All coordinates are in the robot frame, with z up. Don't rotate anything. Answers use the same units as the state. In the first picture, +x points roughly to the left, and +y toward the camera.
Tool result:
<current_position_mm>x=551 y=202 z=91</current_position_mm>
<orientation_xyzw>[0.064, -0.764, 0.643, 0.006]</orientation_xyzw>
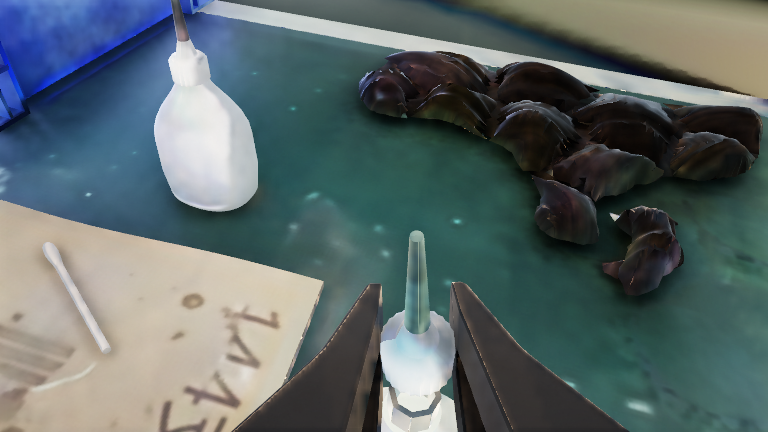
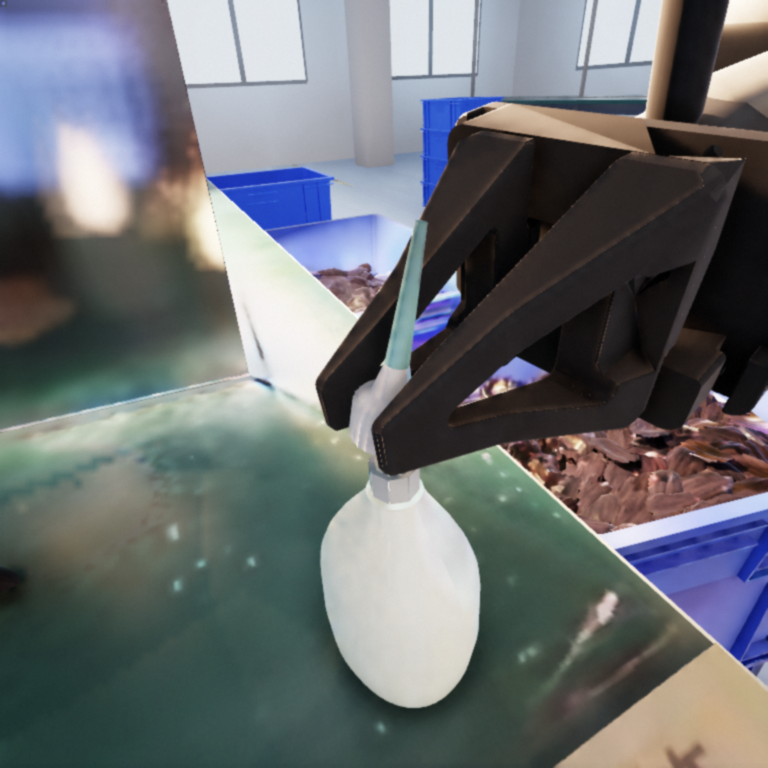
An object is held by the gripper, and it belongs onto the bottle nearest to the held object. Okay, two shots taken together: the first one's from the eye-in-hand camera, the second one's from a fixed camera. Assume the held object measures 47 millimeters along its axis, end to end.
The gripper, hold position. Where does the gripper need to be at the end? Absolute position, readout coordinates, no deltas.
x=551 y=202 z=91
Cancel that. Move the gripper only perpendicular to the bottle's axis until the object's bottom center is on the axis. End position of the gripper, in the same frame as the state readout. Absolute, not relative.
x=551 y=204 z=91
